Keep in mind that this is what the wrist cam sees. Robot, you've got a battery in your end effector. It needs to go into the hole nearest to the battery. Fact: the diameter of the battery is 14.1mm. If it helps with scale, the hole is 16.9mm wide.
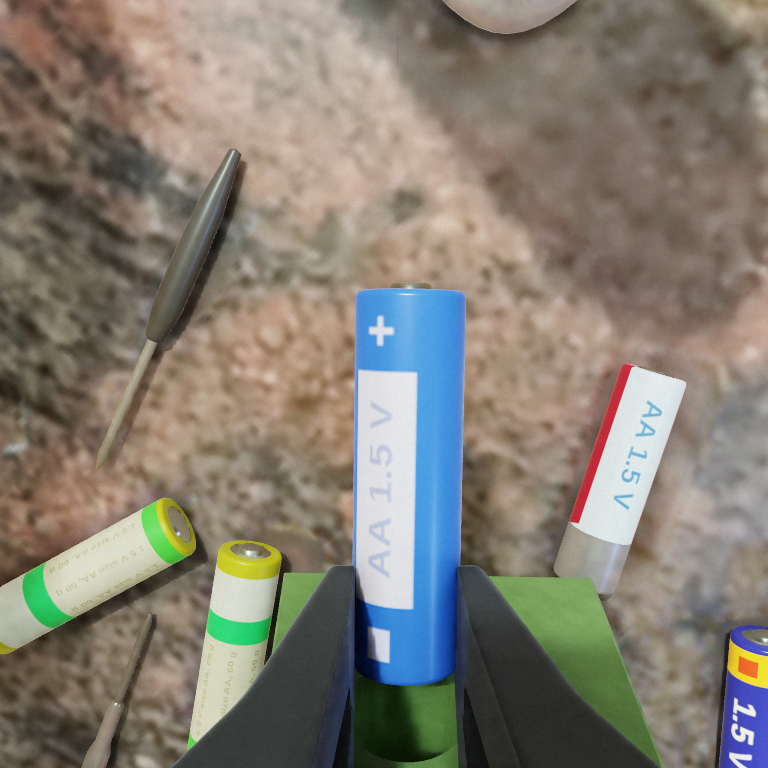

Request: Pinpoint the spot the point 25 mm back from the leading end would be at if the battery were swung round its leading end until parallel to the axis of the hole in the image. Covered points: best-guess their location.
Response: (413, 507)
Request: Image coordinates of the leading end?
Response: (404, 667)
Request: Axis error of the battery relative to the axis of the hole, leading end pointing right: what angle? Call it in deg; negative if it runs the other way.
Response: 2
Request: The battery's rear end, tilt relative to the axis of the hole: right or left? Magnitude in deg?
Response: 2° left
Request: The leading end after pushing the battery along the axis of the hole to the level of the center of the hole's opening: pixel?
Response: (401, 710)
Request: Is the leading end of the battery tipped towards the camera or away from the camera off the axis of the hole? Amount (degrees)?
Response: 20° towards
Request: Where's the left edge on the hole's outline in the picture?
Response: (342, 705)
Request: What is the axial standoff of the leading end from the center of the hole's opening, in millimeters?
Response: 8
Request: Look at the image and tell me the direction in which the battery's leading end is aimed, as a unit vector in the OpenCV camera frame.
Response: [-0.01, 1.00, 0.07]
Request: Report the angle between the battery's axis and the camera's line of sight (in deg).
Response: 67
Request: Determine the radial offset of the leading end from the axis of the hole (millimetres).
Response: 0
